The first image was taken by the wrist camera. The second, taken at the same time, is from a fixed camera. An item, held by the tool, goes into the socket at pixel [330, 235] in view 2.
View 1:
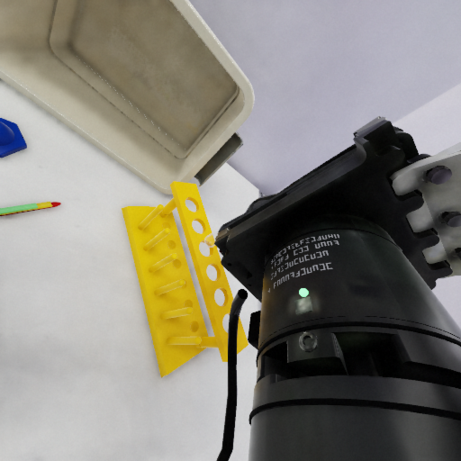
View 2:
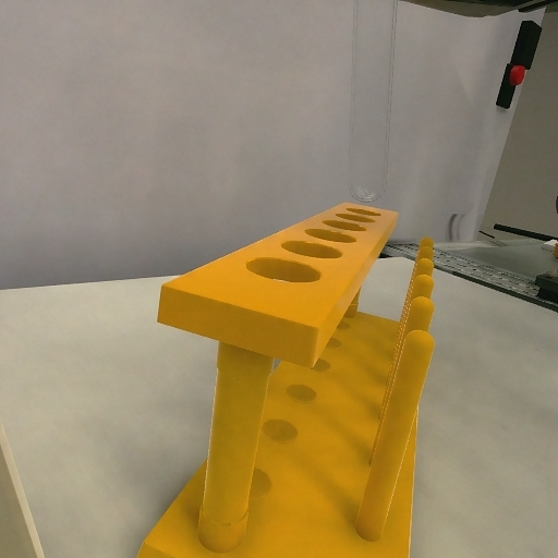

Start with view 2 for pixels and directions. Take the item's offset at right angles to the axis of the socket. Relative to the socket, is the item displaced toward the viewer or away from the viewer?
Toward the viewer
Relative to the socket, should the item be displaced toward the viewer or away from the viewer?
Away from the viewer
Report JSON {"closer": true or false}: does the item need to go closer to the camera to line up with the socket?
{"closer": false}
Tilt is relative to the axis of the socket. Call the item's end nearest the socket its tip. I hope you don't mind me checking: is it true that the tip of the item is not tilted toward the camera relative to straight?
Yes
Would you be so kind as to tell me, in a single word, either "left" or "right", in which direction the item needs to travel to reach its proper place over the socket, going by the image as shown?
left
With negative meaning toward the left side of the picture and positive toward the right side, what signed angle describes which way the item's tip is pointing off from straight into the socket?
+9°
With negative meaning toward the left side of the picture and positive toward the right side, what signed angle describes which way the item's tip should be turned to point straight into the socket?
-9°
